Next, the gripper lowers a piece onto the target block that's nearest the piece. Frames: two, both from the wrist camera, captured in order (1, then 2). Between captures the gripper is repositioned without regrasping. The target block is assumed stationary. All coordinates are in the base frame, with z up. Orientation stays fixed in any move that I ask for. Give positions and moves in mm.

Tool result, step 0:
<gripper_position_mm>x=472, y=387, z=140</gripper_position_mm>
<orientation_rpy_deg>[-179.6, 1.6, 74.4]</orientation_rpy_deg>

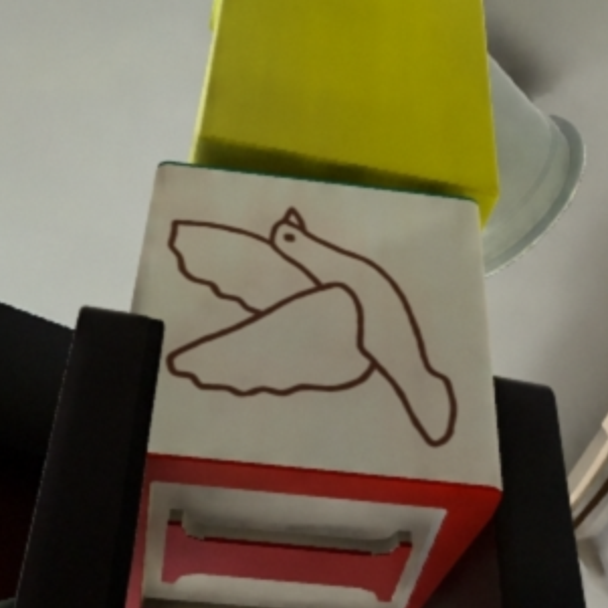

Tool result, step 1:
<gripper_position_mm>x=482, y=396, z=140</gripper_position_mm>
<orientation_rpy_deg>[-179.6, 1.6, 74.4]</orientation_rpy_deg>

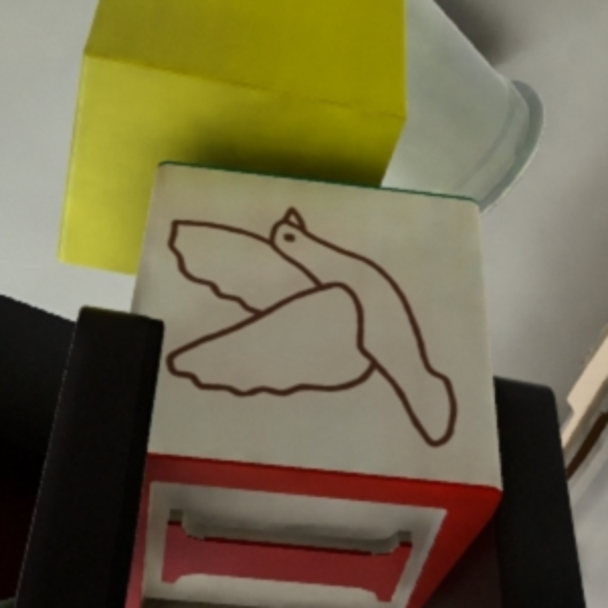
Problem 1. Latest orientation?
[-179.6, 1.6, 74.4]
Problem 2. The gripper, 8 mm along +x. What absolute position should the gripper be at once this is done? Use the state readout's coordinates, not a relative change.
x=490, y=396, z=140
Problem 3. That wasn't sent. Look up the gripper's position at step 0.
x=472, y=387, z=140
